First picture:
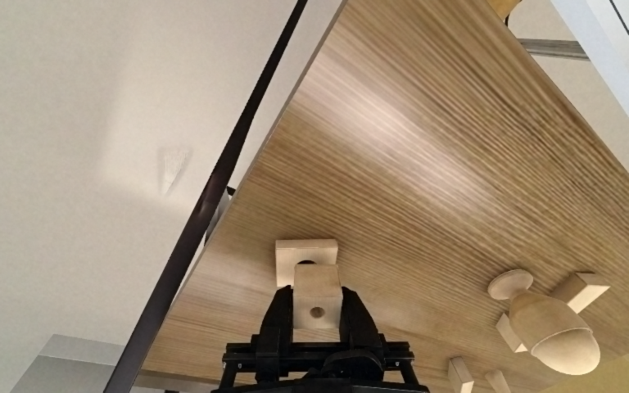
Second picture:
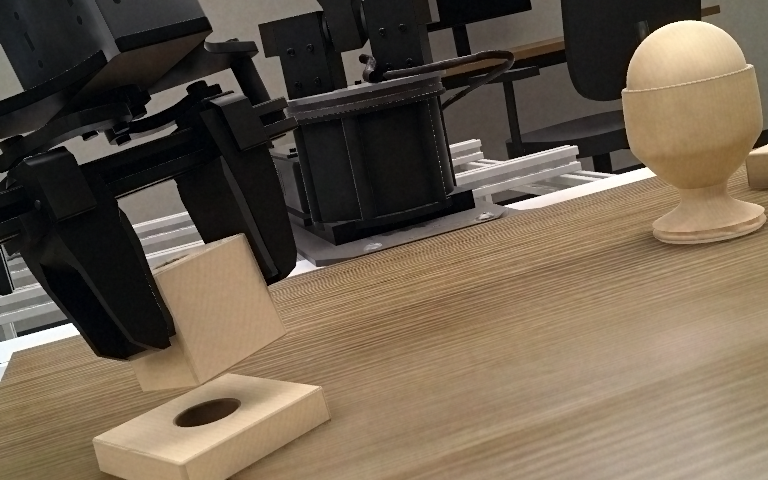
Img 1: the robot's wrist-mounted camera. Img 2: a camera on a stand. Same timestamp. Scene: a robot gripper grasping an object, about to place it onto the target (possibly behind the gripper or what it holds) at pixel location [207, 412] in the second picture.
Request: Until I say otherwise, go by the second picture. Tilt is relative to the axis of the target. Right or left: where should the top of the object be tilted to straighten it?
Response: right
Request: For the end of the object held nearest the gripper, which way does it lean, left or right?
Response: left
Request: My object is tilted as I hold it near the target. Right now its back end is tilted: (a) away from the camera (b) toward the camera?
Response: a
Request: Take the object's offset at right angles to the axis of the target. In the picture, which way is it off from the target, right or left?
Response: right
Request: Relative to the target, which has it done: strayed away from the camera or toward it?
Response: away
